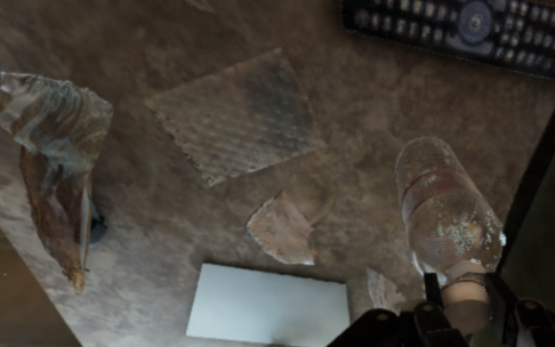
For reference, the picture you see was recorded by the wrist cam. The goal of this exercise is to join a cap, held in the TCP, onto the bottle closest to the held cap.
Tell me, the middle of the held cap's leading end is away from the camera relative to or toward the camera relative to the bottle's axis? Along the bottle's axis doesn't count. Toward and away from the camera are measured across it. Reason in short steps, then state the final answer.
Leading end at (461, 298), bottle at (469, 288)
Gap along the axis ≈ 11.5 mm
Pushed straight on, it lands at (456, 284)
Its miss has a component of 7.3 px toward the camera
Scale that way ≈ 1.26 px/mm
Offset = 7.3 / 1.26 = 5.8 mm
So: toward
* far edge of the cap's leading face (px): (467, 316)
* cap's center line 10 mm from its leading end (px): (465, 312)
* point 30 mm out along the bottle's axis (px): (484, 328)
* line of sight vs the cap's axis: 47 degrees
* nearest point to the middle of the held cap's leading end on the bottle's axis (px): (474, 302)
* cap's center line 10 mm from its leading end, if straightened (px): (465, 312)
